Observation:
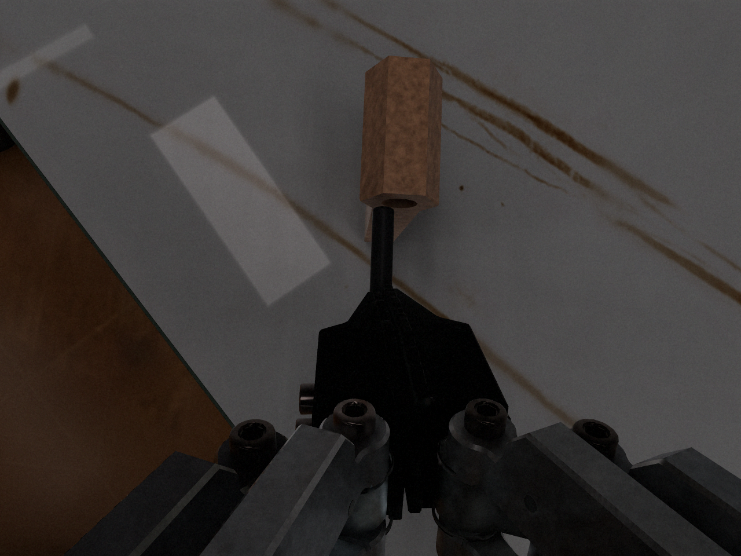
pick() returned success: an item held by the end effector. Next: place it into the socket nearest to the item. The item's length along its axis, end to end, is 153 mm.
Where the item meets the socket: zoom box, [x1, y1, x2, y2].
[310, 170, 450, 310]
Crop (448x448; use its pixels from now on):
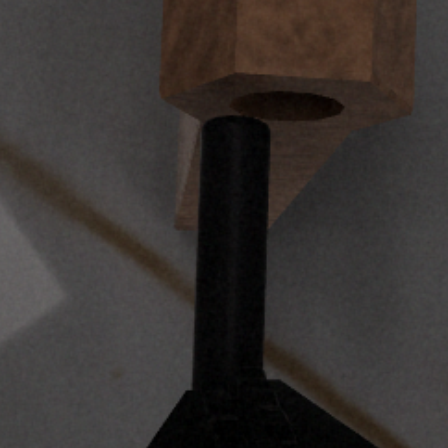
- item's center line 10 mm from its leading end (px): [231, 242]

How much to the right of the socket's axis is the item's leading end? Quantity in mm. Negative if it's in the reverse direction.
-4.2

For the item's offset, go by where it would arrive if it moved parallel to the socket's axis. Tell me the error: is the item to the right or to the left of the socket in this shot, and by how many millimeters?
To the left, 4.2 millimeters
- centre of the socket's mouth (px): [286, 106]
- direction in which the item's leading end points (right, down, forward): [0.04, -0.99, 0.10]

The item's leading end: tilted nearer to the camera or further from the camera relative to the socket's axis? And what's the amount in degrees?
1° nearer
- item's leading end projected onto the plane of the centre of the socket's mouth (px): [237, 95]
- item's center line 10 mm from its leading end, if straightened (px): [231, 242]

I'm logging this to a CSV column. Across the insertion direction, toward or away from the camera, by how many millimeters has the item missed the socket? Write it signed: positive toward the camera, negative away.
3.1

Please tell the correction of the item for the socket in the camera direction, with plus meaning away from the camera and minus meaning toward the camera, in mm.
+3.1 mm
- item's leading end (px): [236, 121]
